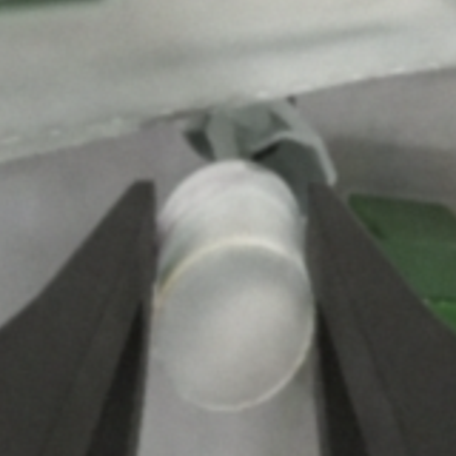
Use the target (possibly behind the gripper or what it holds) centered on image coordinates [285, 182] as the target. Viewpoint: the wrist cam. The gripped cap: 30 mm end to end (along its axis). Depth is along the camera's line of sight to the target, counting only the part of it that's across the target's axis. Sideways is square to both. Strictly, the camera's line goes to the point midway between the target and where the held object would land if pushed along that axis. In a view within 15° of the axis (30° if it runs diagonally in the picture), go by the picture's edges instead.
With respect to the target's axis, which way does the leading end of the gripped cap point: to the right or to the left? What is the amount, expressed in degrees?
right, 5°
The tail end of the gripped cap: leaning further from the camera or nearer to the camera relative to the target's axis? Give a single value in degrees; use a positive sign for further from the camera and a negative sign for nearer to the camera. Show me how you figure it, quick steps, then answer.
Leading end at (227, 231)
20 mm back along its center line: (231, 289)
If it were straight, that would be at (259, 315)
The difference has a component of 34.4 px nearer to the camera
At about 7.6 px/mm, that's 34.4 / 7.6 = 4.5 mm
Its tail end leans asin(4.5 / 20) = 13° that way, so its leading end points further from the camera
Answer: -13
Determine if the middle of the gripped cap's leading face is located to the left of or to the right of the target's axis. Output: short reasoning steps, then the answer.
Leading end at (227, 231), target at (285, 182)
Gap along the axis ≈ 6.5 mm
Pushed straight on, it lands at (219, 210)
Its miss has a component of 71.5 px to the left
Scale that way ≈ 6.34 px/mm
Offset = 71.5 / 6.34 = 11.3 mm
Answer: left
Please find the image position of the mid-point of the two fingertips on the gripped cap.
(231, 217)
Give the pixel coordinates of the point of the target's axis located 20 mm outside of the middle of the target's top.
(325, 250)
